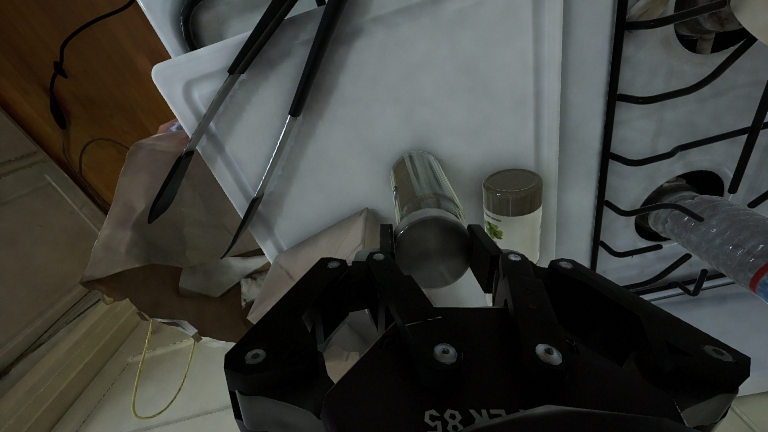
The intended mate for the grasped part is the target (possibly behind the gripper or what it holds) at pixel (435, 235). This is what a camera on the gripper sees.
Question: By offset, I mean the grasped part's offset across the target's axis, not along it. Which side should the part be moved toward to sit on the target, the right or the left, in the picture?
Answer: right
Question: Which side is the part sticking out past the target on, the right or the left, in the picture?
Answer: left
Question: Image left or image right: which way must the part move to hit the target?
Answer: Image right
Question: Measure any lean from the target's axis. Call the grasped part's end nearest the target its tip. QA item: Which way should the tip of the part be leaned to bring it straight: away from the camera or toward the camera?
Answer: The tip should be leaned 13° toward the camera.
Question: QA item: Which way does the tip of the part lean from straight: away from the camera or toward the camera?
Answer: The tip leans 13° away from the camera.
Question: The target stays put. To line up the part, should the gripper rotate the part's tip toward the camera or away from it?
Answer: Rotate the tip 13° toward the camera.
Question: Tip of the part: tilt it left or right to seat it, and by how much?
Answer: Right by 3°
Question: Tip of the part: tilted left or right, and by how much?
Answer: Left by 3°
